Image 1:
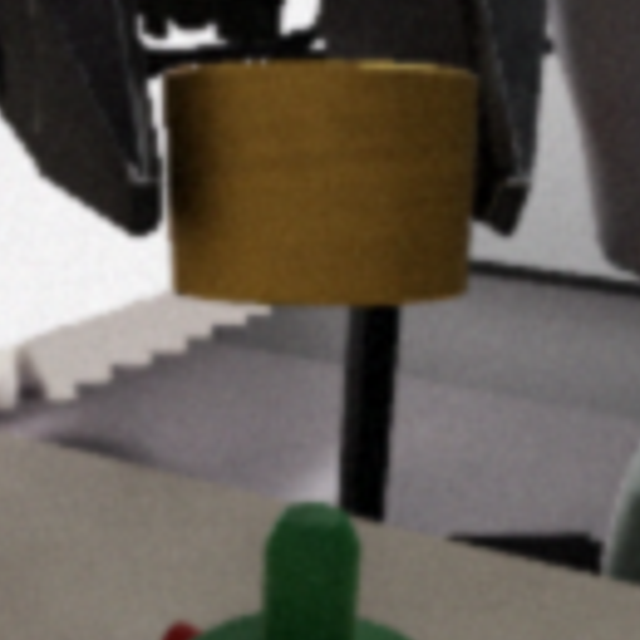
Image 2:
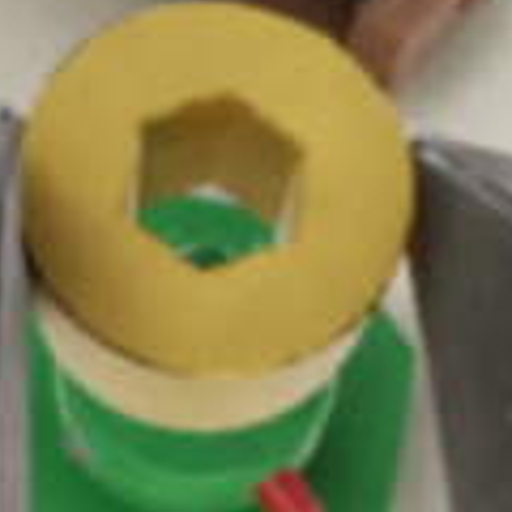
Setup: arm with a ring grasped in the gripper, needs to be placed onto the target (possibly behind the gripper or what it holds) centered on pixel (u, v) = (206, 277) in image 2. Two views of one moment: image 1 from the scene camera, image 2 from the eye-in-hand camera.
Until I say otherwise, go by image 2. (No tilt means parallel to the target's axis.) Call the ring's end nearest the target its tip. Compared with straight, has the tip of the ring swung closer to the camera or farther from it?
farther
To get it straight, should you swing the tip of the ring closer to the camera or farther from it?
closer
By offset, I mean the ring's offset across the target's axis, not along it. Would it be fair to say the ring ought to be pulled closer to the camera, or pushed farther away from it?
pushed
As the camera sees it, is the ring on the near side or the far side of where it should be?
the near side
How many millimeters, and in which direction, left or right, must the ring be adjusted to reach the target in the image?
0.6 mm, right
